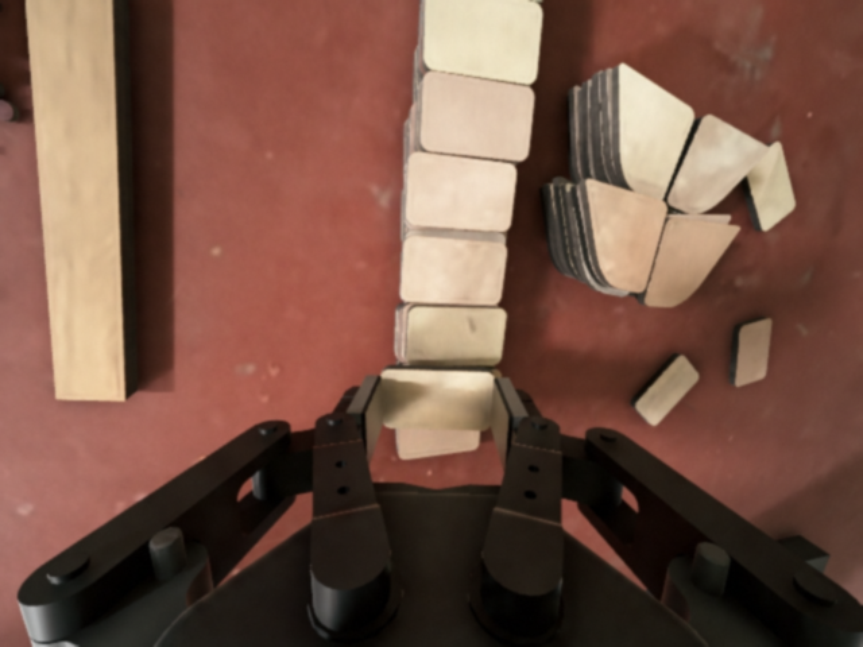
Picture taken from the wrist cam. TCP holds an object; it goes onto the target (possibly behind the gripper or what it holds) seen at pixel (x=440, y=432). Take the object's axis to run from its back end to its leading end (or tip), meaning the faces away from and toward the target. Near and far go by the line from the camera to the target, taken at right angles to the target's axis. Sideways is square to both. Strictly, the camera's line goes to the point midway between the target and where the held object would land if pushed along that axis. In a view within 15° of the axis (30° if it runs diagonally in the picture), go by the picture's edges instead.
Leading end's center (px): (437, 395)
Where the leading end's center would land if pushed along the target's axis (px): (420, 367)
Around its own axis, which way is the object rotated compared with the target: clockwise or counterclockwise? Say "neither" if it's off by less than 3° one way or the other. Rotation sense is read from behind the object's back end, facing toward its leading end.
neither
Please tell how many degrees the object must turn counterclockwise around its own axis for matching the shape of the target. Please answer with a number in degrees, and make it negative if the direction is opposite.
0
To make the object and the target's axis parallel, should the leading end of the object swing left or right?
Left
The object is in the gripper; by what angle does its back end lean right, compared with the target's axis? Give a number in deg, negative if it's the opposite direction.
-16
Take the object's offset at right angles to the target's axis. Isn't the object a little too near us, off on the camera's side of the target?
Yes
